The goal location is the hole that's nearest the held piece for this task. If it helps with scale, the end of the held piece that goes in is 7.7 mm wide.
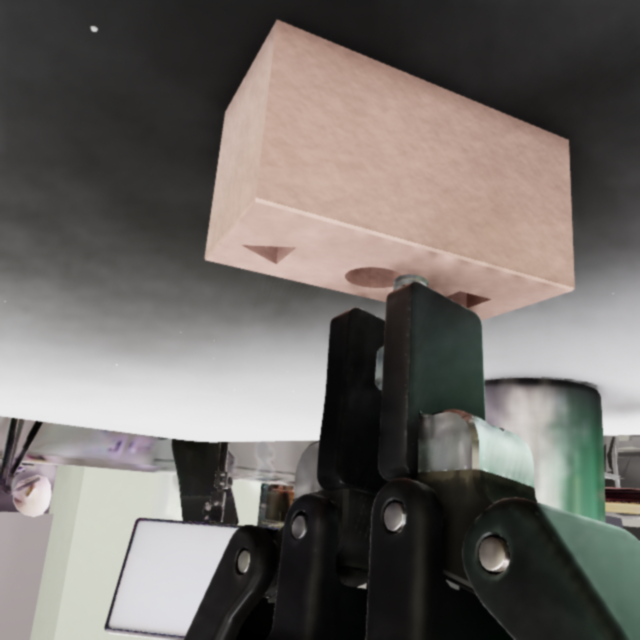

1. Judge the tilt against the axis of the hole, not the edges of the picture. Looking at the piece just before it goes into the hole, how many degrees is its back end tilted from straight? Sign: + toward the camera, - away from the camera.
+10°
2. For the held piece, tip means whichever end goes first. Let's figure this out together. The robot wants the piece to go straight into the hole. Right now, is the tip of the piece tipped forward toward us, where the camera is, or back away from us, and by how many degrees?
Back away from us, 10 degrees.
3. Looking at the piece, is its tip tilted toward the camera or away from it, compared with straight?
away
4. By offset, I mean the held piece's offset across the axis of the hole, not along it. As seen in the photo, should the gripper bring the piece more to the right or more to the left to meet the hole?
It should bring it more to the left.
